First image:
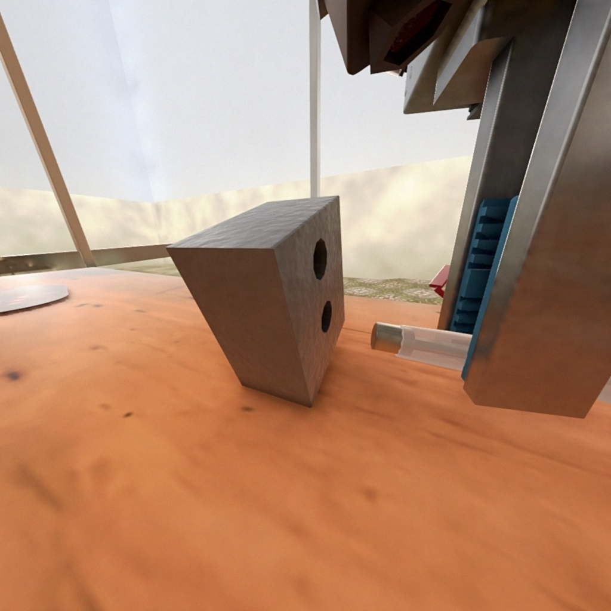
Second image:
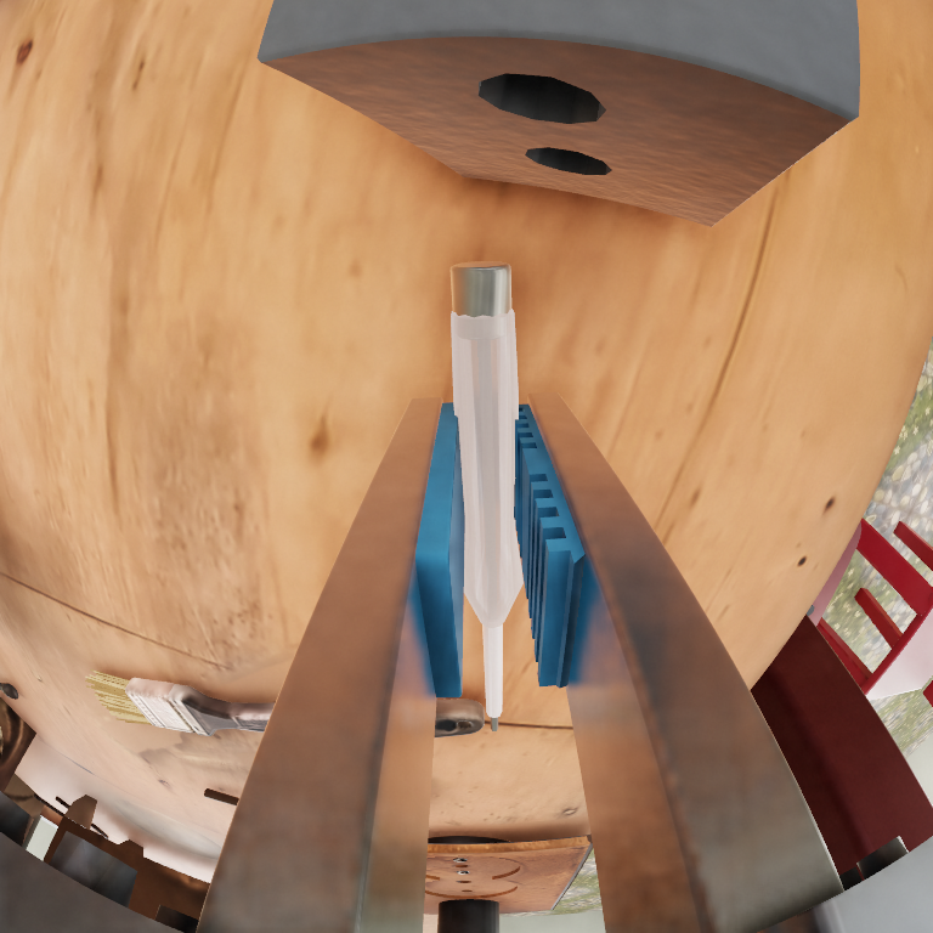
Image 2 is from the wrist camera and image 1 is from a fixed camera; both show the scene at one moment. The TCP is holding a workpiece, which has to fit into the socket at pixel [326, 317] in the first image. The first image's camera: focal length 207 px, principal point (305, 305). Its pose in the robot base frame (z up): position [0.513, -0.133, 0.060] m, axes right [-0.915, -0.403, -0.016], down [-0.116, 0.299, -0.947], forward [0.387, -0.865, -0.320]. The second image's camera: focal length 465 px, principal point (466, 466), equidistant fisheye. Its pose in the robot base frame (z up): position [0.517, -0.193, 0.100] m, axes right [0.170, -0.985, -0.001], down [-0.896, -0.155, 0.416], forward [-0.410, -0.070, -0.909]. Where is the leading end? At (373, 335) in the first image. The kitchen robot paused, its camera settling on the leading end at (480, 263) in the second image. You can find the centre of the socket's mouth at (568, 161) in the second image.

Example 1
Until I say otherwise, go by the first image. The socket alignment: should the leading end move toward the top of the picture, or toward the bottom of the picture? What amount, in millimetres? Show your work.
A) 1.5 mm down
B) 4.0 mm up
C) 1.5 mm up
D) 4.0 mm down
Leading end at (373, 335), socket at (326, 317)
Gap along the axis ≈ 18.5 mm
Pushed straight in, it lands at (317, 326)
Its miss has a component of 10.9 px toward the bottom of the picture
Scale that way ≈ 2.72 px/mm
Offset = 10.9 / 2.72 = 4.0 mm
Final answer: B

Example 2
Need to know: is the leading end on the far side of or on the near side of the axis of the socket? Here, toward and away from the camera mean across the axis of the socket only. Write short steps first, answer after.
The first image: leading end at (373, 335), socket at (326, 317)
The second image: leading end at (480, 263), socket at (568, 161)
Let g be the gap along the axis, d the offset away from the first image's camera, and s the offset downward in the first image
s ≈ 4.0 mm
In the first image it looks 15.1 mm out along the axis: 0.96 g + 0.28 d - 0.01 s = 15.1
In the second image it looks -9.8 mm across the axis (right is positive): 0.83 d - 0.56 s = -9.8
Solving: g = 18.4 mm, d = -9.1 mm
Final answer: near side

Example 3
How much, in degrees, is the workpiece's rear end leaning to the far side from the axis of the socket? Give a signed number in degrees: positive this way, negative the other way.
15

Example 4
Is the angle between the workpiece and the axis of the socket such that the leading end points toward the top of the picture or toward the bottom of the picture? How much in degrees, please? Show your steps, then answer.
Leading end at (373, 335)
20 mm back along its center line: (441, 348)
If it were straight, that would be at (448, 348)
The difference has a component of 1.4 px toward the bottom of the picture
At about 3.5 px/mm, that's 1.4 / 3.5 = 0.4 mm
Its rear end leans asin(0.4 / 20) = 1° that way, so its leading end points toward the top of the picture
Final answer: up, 1°
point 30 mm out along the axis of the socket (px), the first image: (412, 329)
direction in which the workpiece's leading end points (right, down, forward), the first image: [-0.98, -0.16, 0.14]
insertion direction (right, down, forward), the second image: [0.17, -0.90, -0.41]
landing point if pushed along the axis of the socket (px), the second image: (502, 147)
